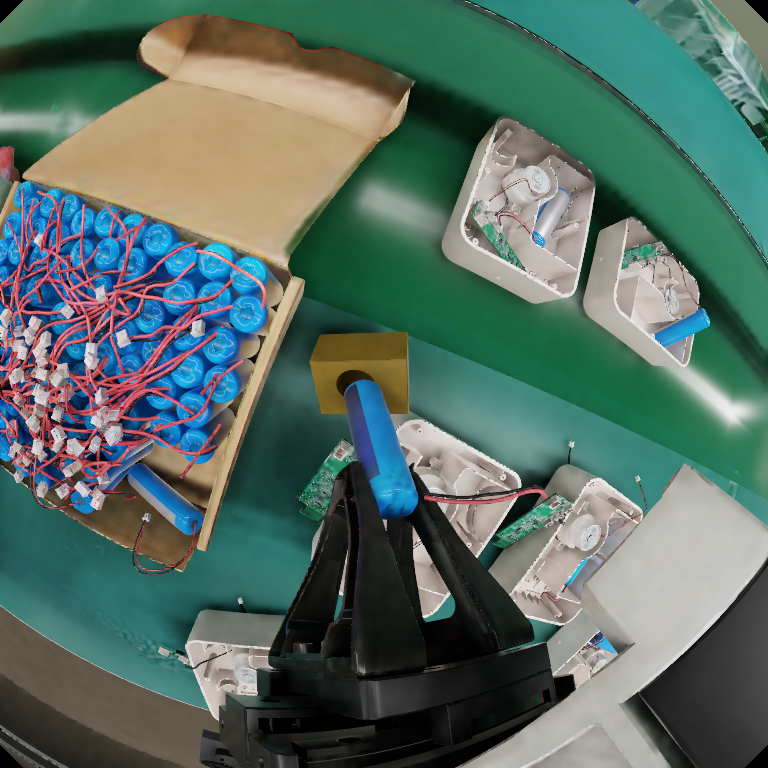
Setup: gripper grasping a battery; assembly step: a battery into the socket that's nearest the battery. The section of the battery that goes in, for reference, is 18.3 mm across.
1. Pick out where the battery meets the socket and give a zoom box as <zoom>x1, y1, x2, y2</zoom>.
<zoom>290, 340, 450, 500</zoom>
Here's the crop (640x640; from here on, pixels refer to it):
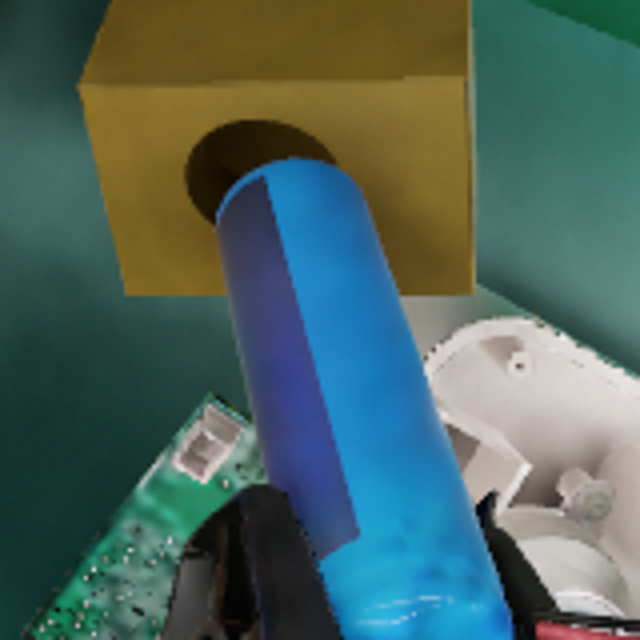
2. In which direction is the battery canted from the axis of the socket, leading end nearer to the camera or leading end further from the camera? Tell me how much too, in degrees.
Further, 6°
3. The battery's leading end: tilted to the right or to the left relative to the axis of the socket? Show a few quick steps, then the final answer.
Leading end at [290, 218]
50 mm back along its center line: [379, 536]
If it were straight, that would be at [235, 559]
The difference has a component of 137.4 px to the right
At about 10.68 px/mm, that's 137.4 / 10.68 = 12.9 mm
Its back end leans asin(12.9 / 50) = 15° that way, so its leading end points to the left
=> Left
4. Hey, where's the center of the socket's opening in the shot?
[263, 183]
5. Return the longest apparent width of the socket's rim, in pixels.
159 px
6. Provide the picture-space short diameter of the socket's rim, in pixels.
122 px
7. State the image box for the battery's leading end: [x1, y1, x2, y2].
[214, 154, 365, 278]
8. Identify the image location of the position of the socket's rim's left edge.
[184, 169]
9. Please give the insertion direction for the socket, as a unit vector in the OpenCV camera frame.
[0.06, -0.62, 0.78]
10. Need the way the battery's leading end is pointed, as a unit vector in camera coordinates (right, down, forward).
[-0.21, -0.57, 0.79]
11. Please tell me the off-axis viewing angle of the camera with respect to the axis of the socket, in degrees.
40°
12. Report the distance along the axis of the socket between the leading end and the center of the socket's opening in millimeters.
2.9 mm
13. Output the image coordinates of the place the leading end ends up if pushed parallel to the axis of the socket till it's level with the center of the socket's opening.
[293, 202]
